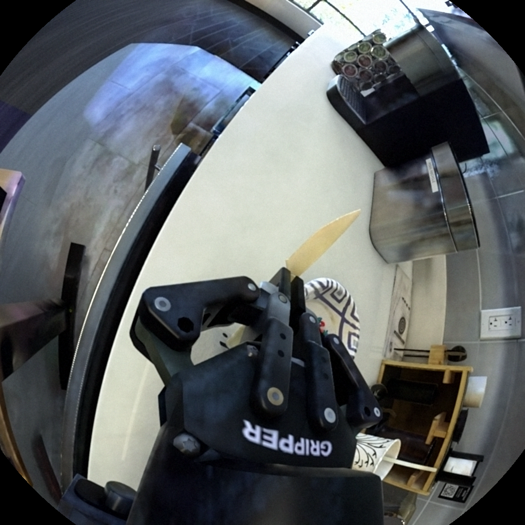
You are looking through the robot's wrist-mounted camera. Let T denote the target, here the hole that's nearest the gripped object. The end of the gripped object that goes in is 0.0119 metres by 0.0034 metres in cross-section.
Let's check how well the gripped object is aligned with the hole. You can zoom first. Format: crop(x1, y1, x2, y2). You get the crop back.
crop(190, 300, 290, 400)
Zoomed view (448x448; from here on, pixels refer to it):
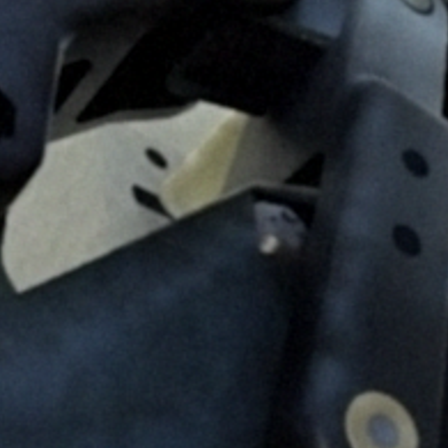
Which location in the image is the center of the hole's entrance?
(162, 206)
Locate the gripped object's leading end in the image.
(177, 216)
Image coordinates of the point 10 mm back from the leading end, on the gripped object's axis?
(207, 184)
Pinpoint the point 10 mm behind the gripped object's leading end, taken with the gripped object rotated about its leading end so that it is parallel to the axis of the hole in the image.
(209, 183)
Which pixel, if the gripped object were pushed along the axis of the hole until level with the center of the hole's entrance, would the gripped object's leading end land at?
(169, 225)
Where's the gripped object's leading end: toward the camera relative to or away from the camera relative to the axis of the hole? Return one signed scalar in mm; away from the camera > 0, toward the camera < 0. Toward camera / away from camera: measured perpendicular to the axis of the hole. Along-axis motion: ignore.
-3.6
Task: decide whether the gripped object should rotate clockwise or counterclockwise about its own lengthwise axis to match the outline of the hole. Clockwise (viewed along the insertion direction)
Counterclockwise
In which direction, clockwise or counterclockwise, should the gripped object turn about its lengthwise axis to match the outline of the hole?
Counterclockwise
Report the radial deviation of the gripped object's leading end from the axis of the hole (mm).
5.0 mm
